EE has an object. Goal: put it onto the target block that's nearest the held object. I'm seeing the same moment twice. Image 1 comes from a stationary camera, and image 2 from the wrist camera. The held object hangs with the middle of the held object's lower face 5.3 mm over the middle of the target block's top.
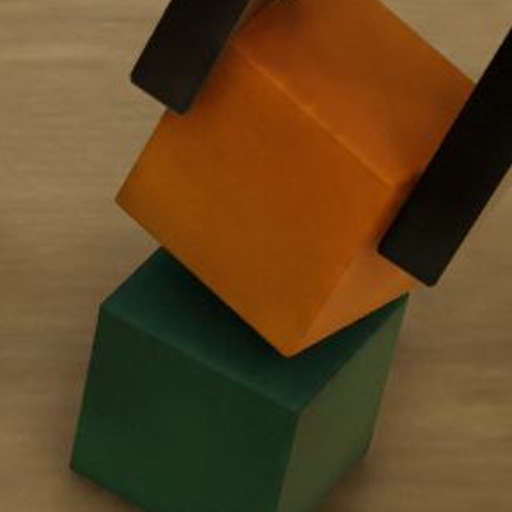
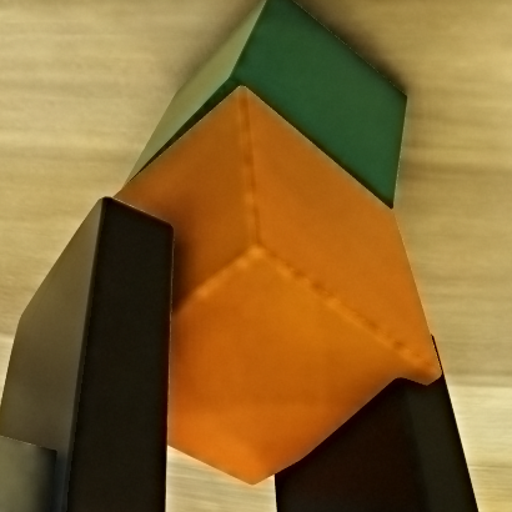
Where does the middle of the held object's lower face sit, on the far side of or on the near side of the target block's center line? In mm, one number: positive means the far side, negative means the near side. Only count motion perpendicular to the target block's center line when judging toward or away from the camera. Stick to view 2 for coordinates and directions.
-2.2
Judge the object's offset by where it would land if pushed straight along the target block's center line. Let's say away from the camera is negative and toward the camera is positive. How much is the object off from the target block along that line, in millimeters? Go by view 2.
+2.2 mm
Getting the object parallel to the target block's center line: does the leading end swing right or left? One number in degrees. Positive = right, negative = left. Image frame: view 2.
16
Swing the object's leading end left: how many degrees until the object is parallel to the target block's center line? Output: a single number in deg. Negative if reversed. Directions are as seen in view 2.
-16
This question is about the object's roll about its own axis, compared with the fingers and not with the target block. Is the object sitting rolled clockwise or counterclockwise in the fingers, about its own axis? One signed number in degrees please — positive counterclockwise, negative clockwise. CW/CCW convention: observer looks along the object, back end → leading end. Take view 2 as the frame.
-13
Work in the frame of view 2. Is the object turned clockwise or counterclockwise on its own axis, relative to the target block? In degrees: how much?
8° clockwise
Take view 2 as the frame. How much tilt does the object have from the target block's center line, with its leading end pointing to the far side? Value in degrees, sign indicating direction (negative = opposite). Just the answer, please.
5
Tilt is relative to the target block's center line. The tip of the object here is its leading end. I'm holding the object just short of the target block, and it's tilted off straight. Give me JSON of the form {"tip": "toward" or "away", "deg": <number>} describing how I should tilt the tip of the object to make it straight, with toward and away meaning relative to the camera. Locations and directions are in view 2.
{"tip": "toward", "deg": 5}
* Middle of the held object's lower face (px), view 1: [264, 246]
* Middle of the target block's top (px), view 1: [257, 296]
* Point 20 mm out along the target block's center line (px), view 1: [288, 157]
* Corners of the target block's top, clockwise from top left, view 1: [96, 303], [217, 187], [414, 288], [299, 412]
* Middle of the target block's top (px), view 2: [249, 203]
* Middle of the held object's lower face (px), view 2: [241, 216]
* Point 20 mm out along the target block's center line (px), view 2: [207, 320]
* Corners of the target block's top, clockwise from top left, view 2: [229, 76], [396, 209], [266, 304], [115, 195]
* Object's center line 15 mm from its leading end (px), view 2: [248, 309]
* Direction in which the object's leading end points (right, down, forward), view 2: [-0.06, -0.52, 0.85]
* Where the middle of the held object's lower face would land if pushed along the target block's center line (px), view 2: [251, 189]
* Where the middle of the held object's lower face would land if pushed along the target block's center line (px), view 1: [256, 282]
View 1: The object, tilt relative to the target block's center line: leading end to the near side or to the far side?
Near side
